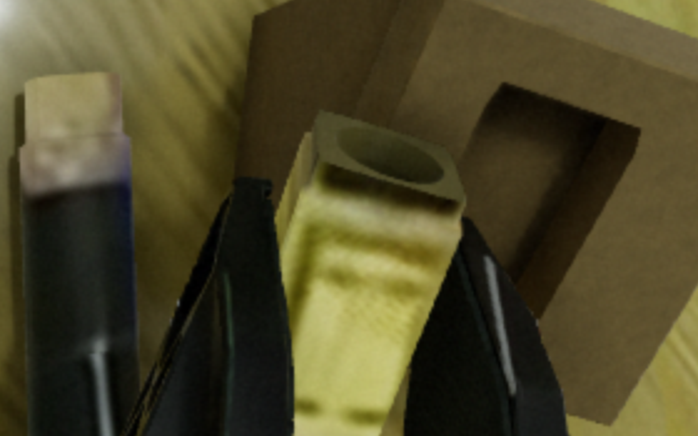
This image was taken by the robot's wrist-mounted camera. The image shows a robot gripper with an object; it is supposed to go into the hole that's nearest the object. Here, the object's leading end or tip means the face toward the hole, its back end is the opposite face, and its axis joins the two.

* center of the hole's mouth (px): (513, 222)
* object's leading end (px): (338, 244)
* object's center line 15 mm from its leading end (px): (344, 298)
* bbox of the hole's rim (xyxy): [388, 79, 647, 348]
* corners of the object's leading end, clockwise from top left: (313, 104), (452, 146), (361, 372), (230, 338)
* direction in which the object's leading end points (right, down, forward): [-0.05, -0.29, 0.96]
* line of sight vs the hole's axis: 35°
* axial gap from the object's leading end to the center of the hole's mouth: 4.2 mm
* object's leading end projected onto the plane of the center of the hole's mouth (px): (337, 229)
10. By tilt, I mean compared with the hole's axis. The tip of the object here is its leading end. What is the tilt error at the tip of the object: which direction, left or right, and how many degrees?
Left, 2°
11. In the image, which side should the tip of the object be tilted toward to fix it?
Right
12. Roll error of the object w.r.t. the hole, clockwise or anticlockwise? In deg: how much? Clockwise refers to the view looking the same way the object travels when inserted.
2° anticlockwise
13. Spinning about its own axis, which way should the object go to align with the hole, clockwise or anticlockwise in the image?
It should go clockwise.
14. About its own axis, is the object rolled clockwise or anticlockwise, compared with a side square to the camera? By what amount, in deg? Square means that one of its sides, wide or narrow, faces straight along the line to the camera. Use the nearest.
24° clockwise
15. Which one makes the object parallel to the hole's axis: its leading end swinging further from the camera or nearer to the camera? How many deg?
5° nearer
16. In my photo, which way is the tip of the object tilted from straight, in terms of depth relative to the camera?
Away from the camera
